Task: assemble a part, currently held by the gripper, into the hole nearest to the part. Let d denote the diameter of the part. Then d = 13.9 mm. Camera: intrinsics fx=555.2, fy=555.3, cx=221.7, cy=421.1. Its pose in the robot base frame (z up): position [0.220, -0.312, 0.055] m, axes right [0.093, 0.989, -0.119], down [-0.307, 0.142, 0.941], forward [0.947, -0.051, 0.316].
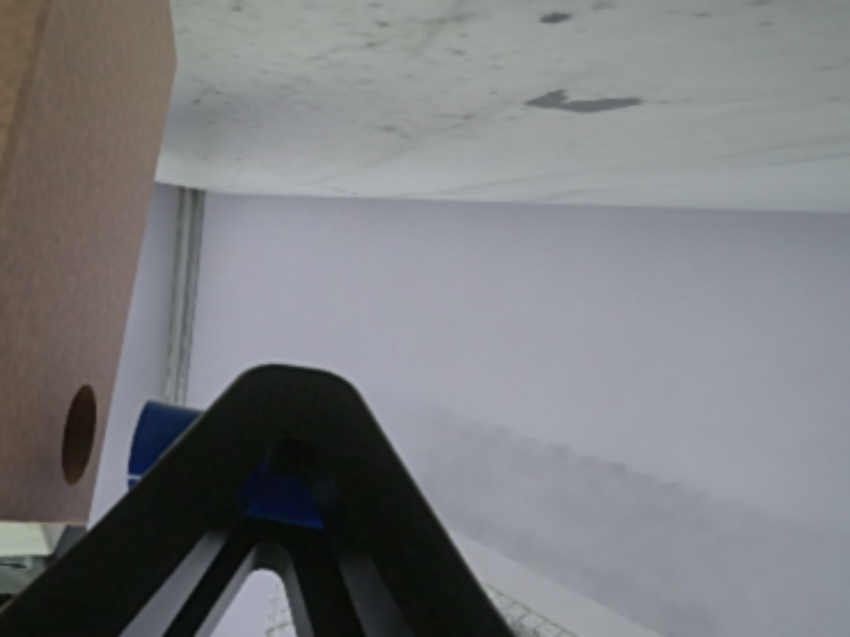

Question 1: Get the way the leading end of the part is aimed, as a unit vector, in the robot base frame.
[0.02, -1.00, -0.04]

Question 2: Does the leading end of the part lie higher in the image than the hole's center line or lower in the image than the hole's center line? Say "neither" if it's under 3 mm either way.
neither

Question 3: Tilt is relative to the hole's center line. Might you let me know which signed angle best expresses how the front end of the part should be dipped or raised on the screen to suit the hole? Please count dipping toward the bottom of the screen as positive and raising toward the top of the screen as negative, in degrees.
+2.7°

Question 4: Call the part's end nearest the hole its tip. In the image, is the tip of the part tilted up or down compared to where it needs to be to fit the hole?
up

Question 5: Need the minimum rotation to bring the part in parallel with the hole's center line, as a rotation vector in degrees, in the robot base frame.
[-2, 0, -1]

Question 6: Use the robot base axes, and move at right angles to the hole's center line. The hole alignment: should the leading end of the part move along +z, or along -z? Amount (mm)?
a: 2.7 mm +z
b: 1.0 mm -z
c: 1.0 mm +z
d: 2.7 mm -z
b

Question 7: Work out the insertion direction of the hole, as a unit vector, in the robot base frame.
[0.00, -1.00, 0.00]
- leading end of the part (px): (140, 446)
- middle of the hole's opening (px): (80, 434)
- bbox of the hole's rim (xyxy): [61, 384, 96, 485]
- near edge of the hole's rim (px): (63, 432)
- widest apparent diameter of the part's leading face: 96 px
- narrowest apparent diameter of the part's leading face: 18 px
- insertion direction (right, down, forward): [-0.99, -0.14, 0.05]
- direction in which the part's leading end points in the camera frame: [-0.98, -0.19, 0.06]
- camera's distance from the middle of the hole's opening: 8.2 cm
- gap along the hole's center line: 8.5 mm
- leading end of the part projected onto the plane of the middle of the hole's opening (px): (83, 437)
